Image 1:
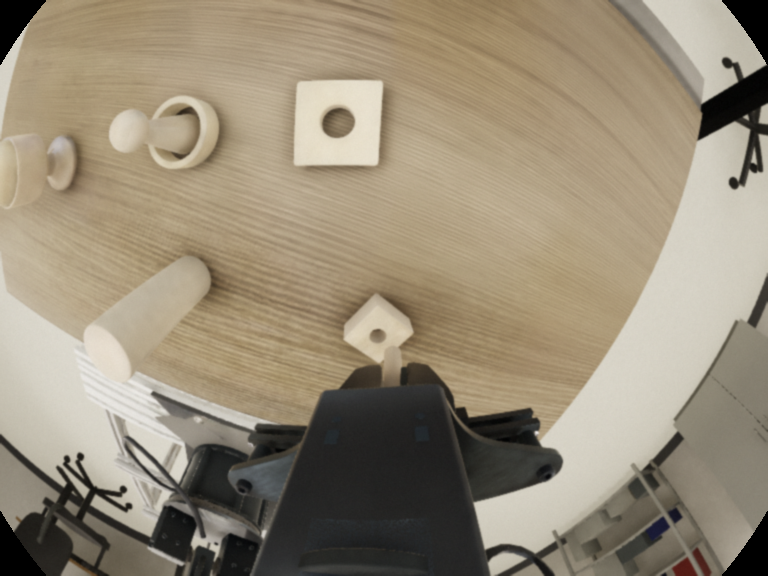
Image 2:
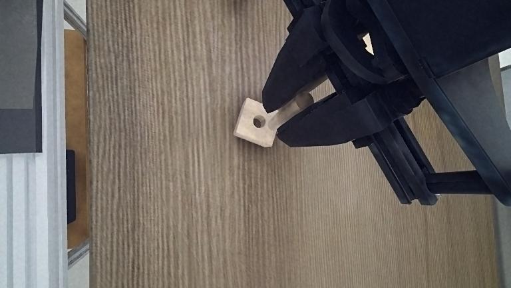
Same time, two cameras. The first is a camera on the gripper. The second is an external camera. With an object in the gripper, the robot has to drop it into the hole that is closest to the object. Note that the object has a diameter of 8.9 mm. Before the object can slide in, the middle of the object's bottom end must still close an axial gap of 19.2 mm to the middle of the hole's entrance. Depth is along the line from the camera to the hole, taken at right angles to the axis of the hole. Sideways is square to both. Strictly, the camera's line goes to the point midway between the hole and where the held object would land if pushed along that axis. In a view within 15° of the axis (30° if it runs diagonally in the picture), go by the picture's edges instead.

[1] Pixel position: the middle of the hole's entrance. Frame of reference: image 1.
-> (377, 336)
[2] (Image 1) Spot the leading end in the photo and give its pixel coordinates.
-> (392, 352)
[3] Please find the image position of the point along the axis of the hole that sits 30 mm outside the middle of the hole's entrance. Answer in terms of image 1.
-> (381, 368)
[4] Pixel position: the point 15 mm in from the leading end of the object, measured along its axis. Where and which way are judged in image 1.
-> (392, 369)
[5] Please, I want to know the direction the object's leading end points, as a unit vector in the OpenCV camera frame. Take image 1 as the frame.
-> [0.01, -0.40, 0.92]
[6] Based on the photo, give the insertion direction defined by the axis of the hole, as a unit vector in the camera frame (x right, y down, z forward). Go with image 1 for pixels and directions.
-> [-0.08, -0.40, 0.92]
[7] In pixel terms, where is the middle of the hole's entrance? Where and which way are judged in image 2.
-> (259, 121)
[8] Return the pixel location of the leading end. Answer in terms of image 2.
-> (273, 124)
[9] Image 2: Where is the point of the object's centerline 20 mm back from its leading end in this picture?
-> (284, 116)
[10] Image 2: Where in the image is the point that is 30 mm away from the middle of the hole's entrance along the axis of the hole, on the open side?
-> (272, 113)
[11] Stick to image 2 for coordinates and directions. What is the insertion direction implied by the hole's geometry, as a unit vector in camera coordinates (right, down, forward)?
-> [-0.24, 0.05, 0.97]
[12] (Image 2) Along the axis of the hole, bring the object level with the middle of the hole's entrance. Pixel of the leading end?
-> (265, 128)
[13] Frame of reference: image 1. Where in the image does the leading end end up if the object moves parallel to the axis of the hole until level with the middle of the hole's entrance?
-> (389, 333)
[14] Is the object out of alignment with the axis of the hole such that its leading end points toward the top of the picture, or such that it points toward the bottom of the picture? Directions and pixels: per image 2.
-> down
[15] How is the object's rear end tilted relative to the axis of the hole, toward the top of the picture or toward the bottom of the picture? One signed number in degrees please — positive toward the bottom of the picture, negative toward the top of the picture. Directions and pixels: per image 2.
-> -5
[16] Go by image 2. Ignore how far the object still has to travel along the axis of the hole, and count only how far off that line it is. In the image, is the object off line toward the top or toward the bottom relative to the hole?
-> Toward the bottom
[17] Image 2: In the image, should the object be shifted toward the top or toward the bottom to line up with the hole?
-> Toward the top
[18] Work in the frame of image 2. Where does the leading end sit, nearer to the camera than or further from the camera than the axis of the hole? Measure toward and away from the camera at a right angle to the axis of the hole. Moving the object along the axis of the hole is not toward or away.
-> further
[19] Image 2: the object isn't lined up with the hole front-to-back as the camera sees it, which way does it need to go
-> forward, toward the camera
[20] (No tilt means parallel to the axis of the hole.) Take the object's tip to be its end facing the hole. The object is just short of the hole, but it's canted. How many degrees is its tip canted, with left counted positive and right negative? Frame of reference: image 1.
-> -5°
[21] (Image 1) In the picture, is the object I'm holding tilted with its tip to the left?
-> No
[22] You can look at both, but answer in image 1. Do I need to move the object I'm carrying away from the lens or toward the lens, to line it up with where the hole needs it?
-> I need to move it away from the lens.
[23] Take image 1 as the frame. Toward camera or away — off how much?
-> 1.4 mm toward the camera.
